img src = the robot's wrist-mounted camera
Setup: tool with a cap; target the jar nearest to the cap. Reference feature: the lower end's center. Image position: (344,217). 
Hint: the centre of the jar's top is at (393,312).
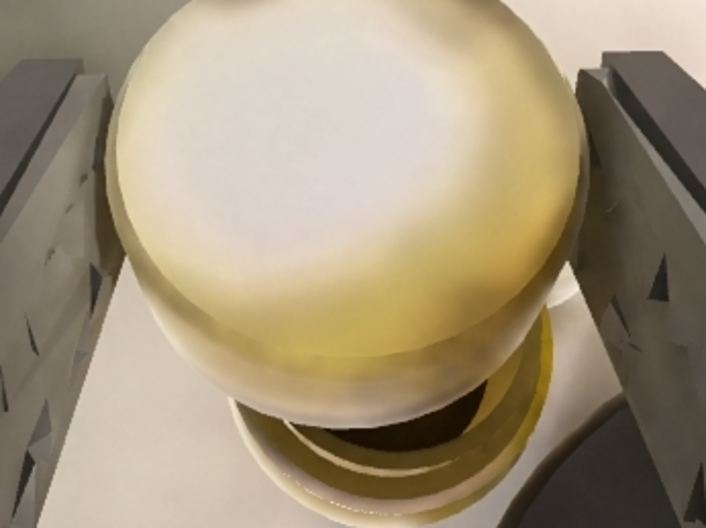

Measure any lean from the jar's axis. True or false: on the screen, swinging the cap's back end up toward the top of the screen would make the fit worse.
True

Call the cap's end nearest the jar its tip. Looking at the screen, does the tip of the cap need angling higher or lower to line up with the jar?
Higher

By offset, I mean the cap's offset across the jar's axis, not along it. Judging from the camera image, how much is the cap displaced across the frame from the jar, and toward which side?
4.4 mm toward the left

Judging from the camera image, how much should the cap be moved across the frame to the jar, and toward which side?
4.4 mm toward the right
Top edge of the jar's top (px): (390,171)
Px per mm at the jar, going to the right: 11.3
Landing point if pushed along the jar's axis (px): (344,265)
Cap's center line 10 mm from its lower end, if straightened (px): (344,172)

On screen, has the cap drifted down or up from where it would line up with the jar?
Up
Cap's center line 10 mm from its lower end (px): (346,158)
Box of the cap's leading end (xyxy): [135, 45, 552, 432]
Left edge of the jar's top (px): (245,312)
